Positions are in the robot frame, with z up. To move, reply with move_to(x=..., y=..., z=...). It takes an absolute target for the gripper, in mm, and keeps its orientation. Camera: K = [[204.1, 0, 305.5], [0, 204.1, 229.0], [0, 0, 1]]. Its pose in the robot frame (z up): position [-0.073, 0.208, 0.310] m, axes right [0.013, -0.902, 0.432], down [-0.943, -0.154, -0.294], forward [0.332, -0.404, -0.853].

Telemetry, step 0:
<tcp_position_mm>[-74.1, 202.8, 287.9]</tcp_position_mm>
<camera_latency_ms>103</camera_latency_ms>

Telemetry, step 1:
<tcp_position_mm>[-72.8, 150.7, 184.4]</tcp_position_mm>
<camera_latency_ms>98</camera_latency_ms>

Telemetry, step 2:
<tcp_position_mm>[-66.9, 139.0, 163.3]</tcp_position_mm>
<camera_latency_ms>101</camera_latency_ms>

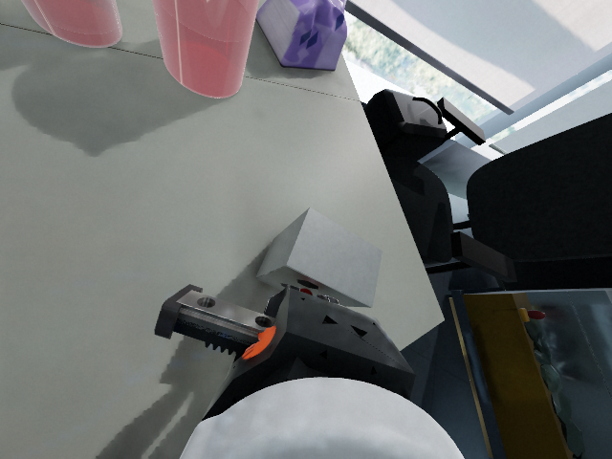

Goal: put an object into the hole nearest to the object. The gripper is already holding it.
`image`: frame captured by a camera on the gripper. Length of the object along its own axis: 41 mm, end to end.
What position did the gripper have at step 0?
[-74.1, 202.8, 287.9]

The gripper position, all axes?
[-66.9, 139.0, 163.3]
